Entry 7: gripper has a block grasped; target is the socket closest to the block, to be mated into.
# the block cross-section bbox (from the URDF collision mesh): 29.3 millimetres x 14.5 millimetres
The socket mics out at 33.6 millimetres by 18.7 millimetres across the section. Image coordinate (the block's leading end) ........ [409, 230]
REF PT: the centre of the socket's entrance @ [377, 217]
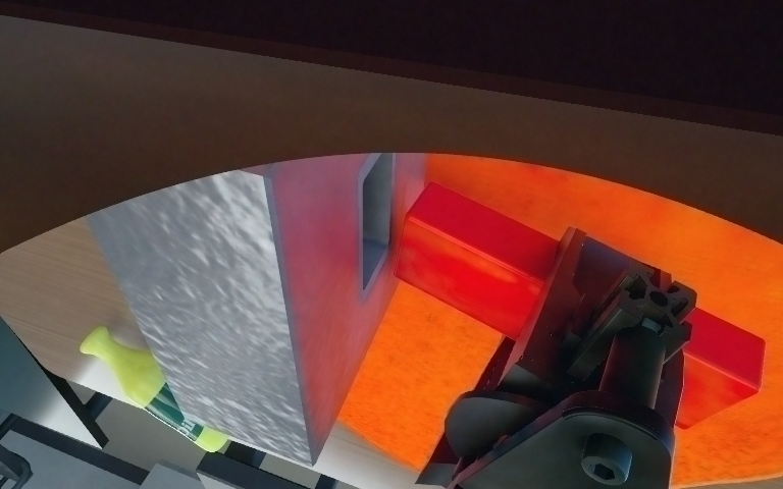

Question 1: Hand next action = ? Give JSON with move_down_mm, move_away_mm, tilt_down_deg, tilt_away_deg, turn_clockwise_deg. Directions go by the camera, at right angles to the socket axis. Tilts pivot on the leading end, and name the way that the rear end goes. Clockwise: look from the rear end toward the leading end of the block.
{"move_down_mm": -1.1, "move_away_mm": -22.4, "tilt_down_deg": -12, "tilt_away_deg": 0, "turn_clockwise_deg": 8}

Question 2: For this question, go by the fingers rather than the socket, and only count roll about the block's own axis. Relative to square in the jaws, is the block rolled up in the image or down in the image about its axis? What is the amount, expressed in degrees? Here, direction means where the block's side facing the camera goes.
down, 8°

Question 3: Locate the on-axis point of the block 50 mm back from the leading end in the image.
[582, 317]

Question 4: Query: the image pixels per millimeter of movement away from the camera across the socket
1.1

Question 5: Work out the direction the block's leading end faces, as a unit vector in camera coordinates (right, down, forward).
[-0.87, -0.45, 0.20]

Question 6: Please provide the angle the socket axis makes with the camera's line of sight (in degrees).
75°

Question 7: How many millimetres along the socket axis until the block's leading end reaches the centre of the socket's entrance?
4 mm

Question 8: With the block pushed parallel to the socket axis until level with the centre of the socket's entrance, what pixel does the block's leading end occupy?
[396, 226]

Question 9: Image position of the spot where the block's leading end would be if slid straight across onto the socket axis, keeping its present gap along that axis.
[393, 221]

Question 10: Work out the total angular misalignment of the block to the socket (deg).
12°
